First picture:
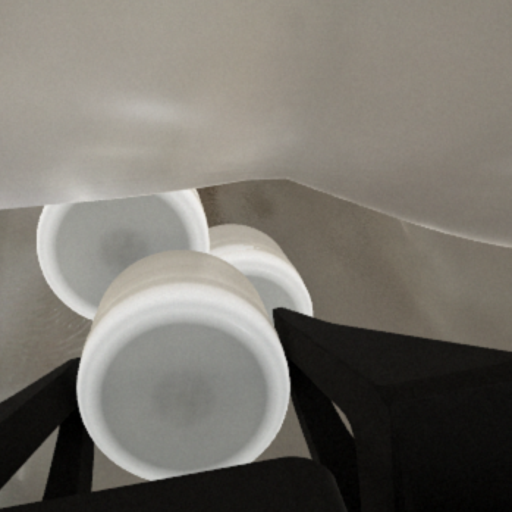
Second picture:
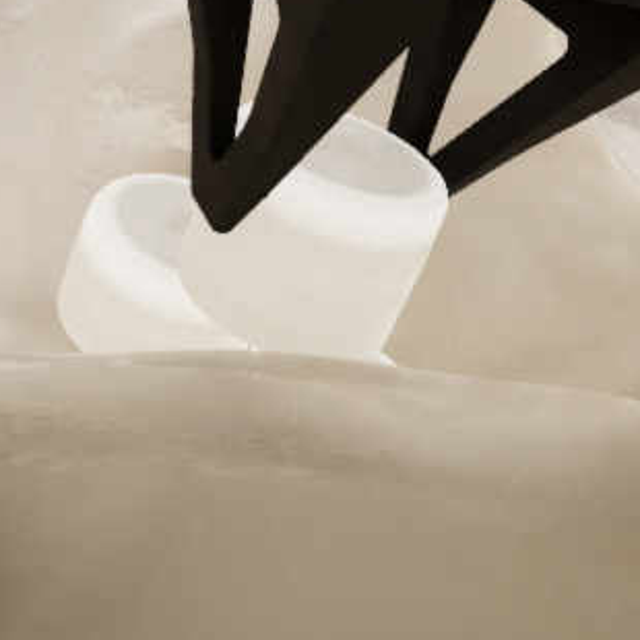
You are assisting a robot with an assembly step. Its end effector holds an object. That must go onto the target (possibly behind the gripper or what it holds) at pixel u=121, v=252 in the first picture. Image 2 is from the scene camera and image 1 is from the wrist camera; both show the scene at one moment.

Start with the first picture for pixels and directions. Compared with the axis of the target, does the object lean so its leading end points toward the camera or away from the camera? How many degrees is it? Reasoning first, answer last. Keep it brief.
Leading end at [181, 333]
30 mm back along its center line: [183, 380]
If it were straight, that would be at [185, 388]
The difference has a component of 7.3 px toward the camera
At about 3.34 px/mm, that's 7.3 / 3.34 = 2.2 mm
Its tail end leans asin(2.2 / 30) = 4° that way, so its leading end points away from the camera
So: Away, 4°

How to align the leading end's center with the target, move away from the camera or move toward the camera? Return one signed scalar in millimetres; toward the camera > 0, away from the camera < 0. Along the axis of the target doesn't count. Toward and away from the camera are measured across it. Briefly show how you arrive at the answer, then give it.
The first picture: leading end at [181, 333], target at [121, 252]
The second picture: leading end at [284, 289], target at [190, 225]
Let g be the gap along the axis, d the offset away from the first picture's camera, and s the offset to the right in the first picture
s ≈ 19.0 mm
In the first picture it looks 20.6 mm out along the axis: 0.33 g + 0.93 d - 0.17 s = 20.6
In the second picture it looks -6.0 mm out along the axis: 0.84 g - 0.5 d + 0.2 s = -6.0
Solving: g = 3.0 mm, d = 24.6 mm
So: 24.6

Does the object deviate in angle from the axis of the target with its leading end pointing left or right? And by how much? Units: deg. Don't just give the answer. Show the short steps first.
Leading end at [181, 333]
30 mm back along its center line: [183, 380]
If it were straight, that would be at [185, 388]
The difference has a component of 2.5 px left
At about 3.88 px/mm, that's 2.5 / 3.88 = 0.6 mm
Its tail end leans asin(0.6 / 30) = 1° that way, so its leading end points right
So: Right, 1°
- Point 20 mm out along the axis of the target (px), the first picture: [116, 277]
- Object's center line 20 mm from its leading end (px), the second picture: [312, 220]
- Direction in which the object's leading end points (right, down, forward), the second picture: [-0.31, 0.85, 0.43]
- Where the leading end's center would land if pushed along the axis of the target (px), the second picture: [279, 299]
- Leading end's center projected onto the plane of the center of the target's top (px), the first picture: [180, 328]
